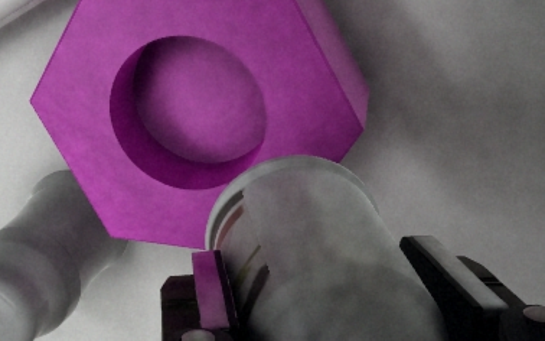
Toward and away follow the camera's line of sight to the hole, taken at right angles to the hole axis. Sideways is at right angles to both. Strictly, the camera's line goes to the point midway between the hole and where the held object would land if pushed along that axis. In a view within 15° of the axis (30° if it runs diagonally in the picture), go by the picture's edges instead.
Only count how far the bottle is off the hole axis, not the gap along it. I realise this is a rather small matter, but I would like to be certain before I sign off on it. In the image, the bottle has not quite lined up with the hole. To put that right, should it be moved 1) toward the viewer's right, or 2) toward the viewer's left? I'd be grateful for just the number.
2
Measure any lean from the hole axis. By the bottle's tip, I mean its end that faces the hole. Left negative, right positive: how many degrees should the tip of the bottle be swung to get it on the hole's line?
16°
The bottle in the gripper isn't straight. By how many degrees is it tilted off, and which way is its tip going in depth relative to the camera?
10°, tip away from the camera
